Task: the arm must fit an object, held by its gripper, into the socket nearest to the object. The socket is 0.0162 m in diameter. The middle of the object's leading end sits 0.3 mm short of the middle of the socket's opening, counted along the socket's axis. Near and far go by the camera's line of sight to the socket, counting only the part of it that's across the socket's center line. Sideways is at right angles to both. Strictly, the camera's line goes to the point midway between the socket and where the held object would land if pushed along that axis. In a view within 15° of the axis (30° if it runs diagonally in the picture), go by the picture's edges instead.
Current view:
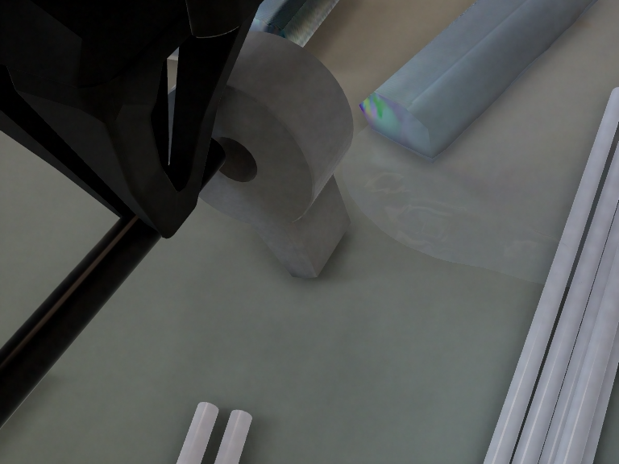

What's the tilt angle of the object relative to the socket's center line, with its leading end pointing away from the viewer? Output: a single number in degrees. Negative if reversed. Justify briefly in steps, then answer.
If it were straight, the object would be seen about 53° from end-on
It's seen about 52° from end-on
Its tail end leans 53 - 52 = 1° toward the viewer, so its leading end points away from the viewer
Answer: +1
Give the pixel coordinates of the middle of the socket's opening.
(232, 160)
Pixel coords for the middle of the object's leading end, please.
(208, 150)
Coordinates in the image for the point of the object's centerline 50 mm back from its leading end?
(104, 269)
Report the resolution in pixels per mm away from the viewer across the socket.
2.1
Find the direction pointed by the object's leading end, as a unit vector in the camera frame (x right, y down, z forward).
[0.44, -0.66, 0.61]
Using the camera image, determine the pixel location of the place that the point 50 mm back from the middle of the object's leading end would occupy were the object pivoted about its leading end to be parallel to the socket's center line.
(103, 271)
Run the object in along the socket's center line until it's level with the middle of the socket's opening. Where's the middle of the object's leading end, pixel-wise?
(209, 150)
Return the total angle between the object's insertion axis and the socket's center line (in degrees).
1 deg
